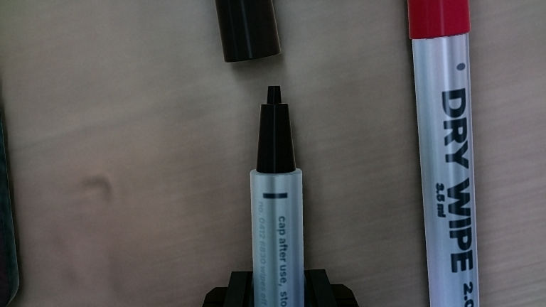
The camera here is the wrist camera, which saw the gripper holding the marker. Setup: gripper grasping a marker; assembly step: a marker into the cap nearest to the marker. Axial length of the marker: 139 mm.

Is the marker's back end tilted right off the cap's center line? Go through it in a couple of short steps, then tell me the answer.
Leading end at (273, 85)
50 mm back along its center line: (277, 252)
If it were straight, that would be at (298, 242)
The difference has a component of 22.1 px left
At about 3.23 px/mm, that's 22.1 / 3.23 = 6.8 mm
Its back end leans asin(6.8 / 50) = 8° that way, so its leading end points right
Answer: No
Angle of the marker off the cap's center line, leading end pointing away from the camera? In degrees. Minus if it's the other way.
7
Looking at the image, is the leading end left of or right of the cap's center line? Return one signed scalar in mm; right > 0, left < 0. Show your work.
Leading end at (273, 85), cap at (252, 57)
Gap along the axis ≈ 8.8 mm
Pushed straight in, it lands at (269, 55)
Its miss has a component of 16.3 px right
Scale that way ≈ 3.48 px/mm
Offset = 16.3 / 3.48 = 4.7 mm
Answer: 4.7
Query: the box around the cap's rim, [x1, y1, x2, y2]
[228, 53, 277, 62]
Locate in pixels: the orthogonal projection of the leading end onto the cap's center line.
(257, 87)
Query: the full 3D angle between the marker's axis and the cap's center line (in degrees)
10°
